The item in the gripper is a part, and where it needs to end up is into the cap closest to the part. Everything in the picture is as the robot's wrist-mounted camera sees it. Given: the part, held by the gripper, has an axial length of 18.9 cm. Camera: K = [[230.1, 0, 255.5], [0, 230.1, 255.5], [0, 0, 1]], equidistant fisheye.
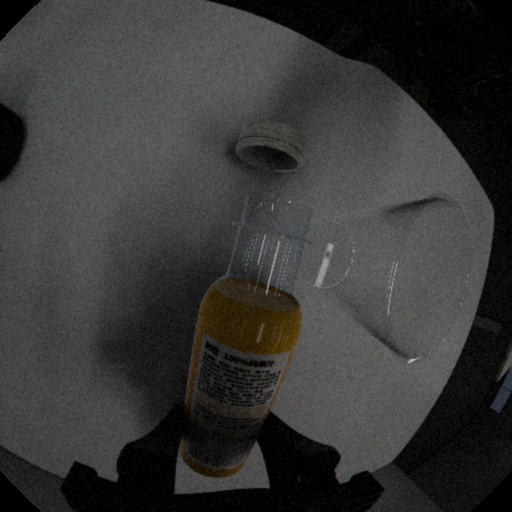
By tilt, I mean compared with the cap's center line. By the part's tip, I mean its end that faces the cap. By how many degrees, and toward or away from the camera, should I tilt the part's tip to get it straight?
4 degrees, away from the camera.
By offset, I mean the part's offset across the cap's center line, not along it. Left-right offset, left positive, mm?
-11.4 mm
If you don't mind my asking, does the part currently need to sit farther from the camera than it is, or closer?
farther
